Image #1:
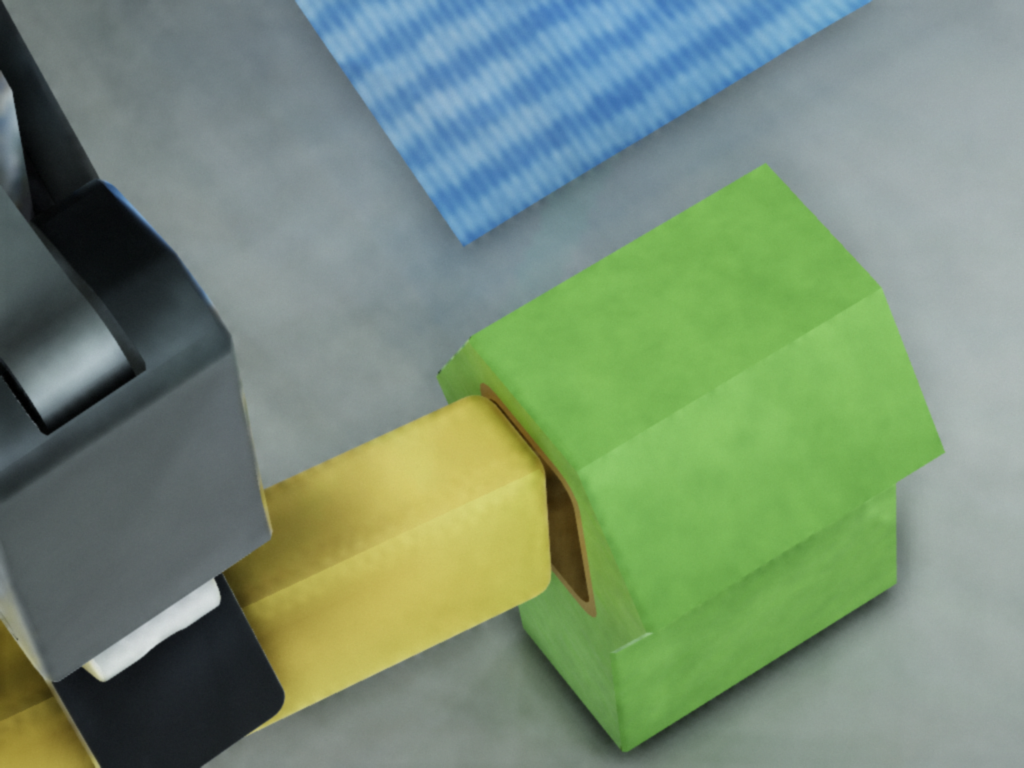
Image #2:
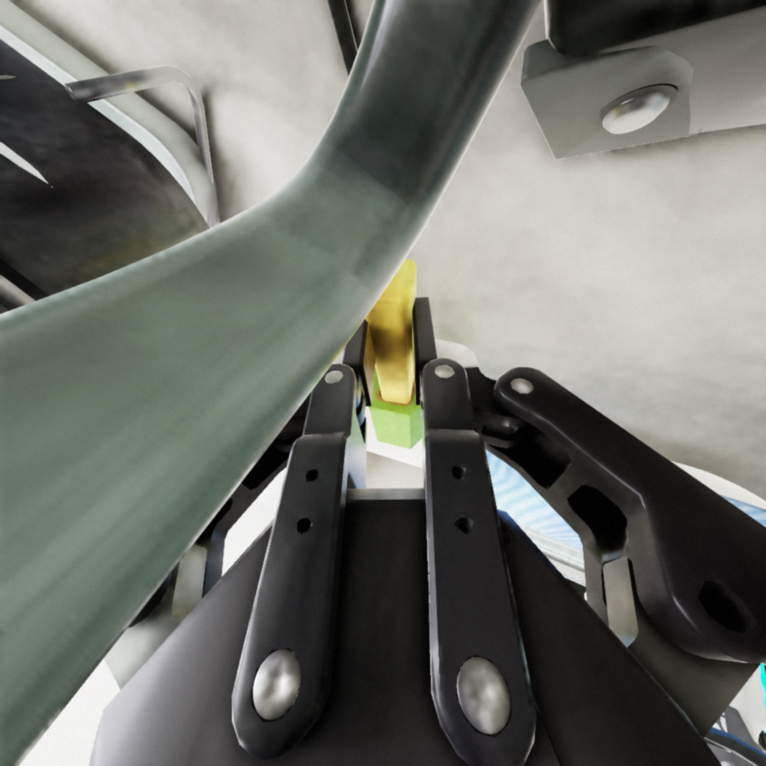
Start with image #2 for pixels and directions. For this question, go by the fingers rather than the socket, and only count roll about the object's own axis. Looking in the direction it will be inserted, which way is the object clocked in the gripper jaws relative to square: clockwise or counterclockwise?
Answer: Clockwise
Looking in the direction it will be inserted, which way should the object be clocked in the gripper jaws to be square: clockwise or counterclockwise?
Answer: Counterclockwise
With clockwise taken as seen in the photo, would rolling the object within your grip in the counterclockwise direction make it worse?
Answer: No
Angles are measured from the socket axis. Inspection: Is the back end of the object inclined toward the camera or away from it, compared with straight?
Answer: The back end is inclined 7° toward the camera.
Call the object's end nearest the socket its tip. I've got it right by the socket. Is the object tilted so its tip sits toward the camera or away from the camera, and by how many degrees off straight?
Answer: Tip away from the camera, 7°
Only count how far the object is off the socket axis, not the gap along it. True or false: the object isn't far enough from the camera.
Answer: True
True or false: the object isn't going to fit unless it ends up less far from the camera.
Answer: False
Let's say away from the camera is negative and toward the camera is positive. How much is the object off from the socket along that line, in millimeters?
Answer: +3.1 mm
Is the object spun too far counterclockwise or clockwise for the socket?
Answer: Counterclockwise
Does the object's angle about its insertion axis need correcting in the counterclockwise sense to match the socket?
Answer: No.
